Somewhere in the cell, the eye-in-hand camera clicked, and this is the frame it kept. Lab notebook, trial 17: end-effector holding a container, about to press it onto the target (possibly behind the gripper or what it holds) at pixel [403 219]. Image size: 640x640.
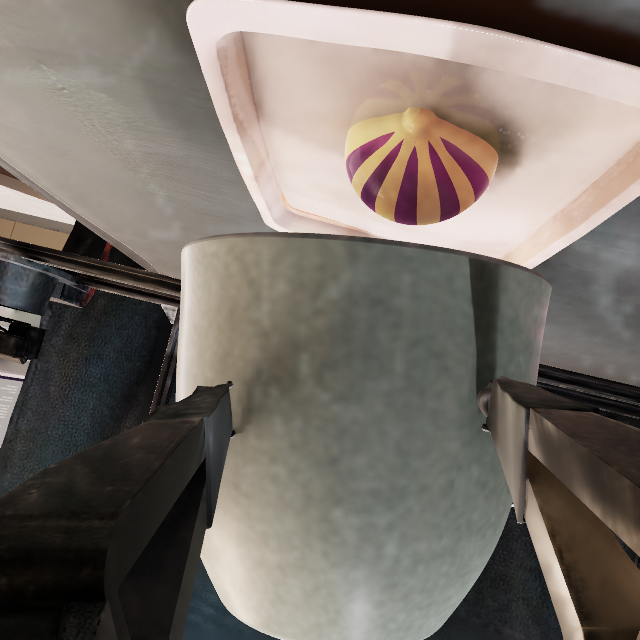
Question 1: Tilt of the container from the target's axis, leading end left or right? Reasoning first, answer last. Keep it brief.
Leading end at (362, 272)
50 mm back along its center line: (348, 415)
If it were straight, that would be at (328, 412)
The difference has a component of 20.0 px right
At about 2.93 px/mm, that's 20.0 / 2.93 = 6.8 mm
Its rear end leans asin(6.8 / 50) = 8° that way, so its leading end points left
Answer: Left
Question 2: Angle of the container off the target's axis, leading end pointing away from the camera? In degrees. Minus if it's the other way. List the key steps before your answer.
If it were straight, the container would be seen about 77° from end-on
It's seen about 81° from end-on
Its rear end leans 81 - 77 = 4° farther from the camera, so its leading end points closer to the camera
Answer: -4
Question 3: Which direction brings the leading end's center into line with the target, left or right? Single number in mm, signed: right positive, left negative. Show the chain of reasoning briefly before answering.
Leading end at (362, 272), target at (403, 219)
Gap along the axis ≈ 25.1 mm
Pushed straight on, it lands at (378, 205)
Its miss has a component of 27.8 px left
Scale that way ≈ 2.76 px/mm
Offset = 27.8 / 2.76 = 10.1 mm
Answer: 10.1
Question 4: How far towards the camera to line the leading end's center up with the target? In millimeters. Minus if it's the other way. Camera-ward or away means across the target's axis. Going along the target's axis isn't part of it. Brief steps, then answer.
Leading end at (362, 272), target at (403, 219)
Gap along the axis ≈ 25.1 mm
Pushed straight on, it lands at (378, 205)
Its miss has a component of 8.1 px closer to the camera
Scale that way ≈ 0.91 px/mm
Offset = 8.1 / 0.91 = 8.9 mm
Answer: -8.9
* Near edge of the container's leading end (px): (367, 233)
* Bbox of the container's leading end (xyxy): [182, 230, 549, 298]
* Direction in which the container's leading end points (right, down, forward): [0.10, -0.99, 0.07]
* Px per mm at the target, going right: 2.7
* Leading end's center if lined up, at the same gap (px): (388, 284)
